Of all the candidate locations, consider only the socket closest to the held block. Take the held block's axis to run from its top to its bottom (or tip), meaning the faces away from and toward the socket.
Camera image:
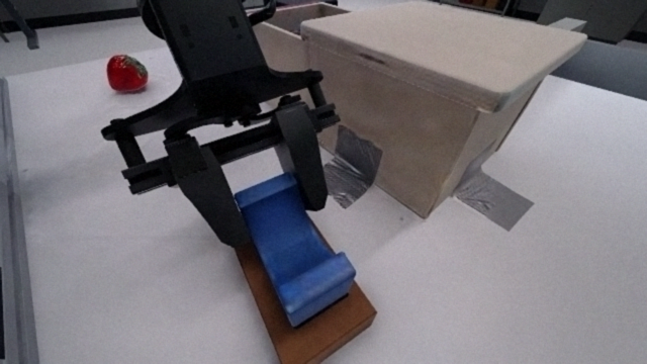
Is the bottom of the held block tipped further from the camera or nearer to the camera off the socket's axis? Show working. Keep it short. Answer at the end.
If it were straight, the held block would be seen about 29° from end-on
It's seen about 22° from end-on
Its top leans 29 - 22 = 7° nearer to the camera, so its bottom points further from the camera
Answer: further
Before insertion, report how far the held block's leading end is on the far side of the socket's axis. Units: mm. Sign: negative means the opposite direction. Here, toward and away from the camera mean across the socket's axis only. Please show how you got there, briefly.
Bottom at x=292, y=254, socket at x=294, y=261
Gap along the axis ≈ 11.7 mm
Pushed straight in, it lands at x=294, y=265
Its miss has a component of 3.9 px nearer to the camera
Scale that way ≈ 1.67 px/mm
Offset = 3.9 / 1.67 = 2.3 mm
Answer: -2.3
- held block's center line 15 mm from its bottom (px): x=290, y=242
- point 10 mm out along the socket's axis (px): x=293, y=252
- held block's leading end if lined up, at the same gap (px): x=293, y=250
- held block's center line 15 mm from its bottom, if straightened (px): x=290, y=238
